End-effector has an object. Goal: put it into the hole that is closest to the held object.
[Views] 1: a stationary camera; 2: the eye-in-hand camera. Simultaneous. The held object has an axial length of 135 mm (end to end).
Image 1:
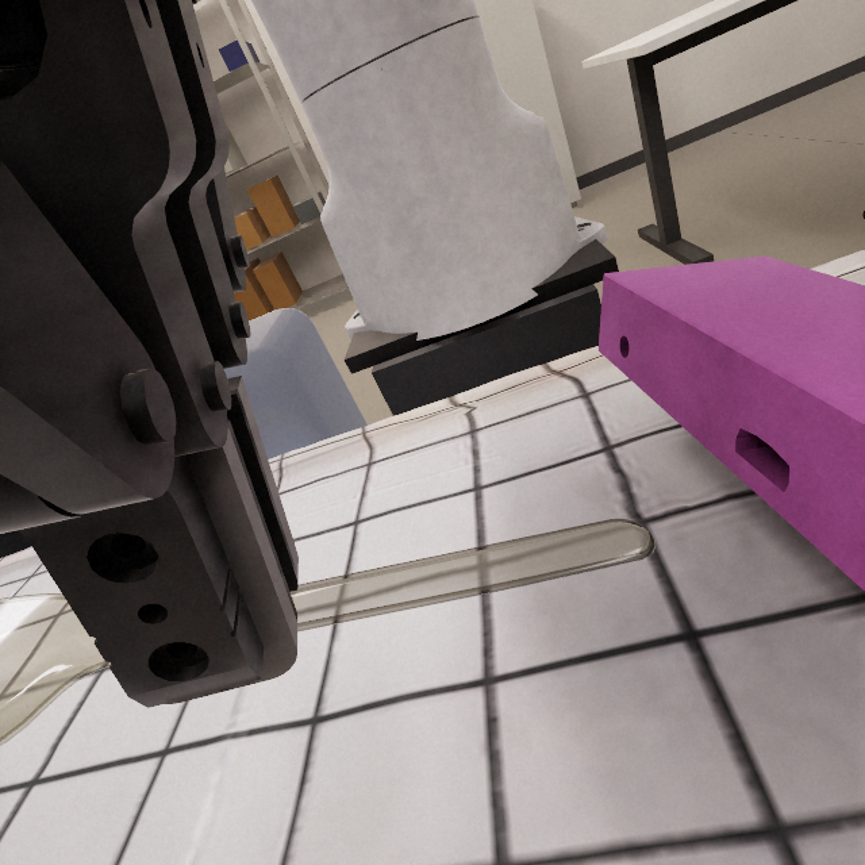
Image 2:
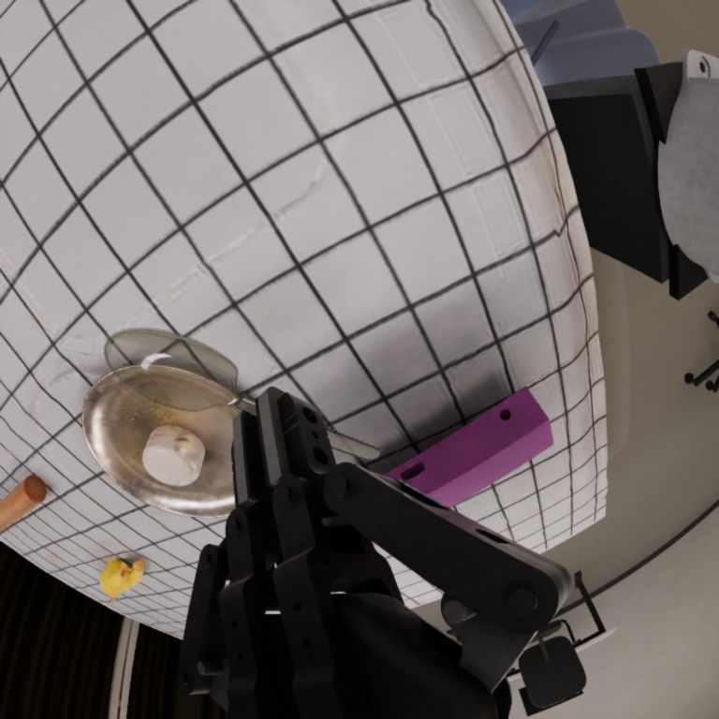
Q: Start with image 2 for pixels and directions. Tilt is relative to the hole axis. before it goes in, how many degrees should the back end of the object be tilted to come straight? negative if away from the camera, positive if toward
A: +4°
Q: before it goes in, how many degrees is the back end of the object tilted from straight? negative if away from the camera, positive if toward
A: -4°
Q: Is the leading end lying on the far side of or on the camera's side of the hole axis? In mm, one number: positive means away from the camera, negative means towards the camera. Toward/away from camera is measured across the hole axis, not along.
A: 10.3
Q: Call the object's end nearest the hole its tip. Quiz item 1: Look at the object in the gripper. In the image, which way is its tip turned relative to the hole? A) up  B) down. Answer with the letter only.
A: A
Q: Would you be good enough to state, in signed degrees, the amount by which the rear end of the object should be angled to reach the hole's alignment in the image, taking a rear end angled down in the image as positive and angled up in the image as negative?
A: -4°
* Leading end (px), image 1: (650, 532)
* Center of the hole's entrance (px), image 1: (761, 456)
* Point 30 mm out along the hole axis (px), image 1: (597, 478)
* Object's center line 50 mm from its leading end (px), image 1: (359, 597)
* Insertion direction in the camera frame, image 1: [0.99, -0.12, 0.07]
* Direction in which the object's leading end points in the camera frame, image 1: [0.97, -0.18, 0.14]
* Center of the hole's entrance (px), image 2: (412, 471)
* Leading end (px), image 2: (377, 456)
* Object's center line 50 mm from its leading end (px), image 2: (308, 429)
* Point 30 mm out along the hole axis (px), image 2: (387, 459)
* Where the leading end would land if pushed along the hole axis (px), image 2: (397, 466)
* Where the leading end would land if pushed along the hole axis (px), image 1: (777, 514)
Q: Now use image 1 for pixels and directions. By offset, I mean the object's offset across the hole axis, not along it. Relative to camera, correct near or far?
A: Far
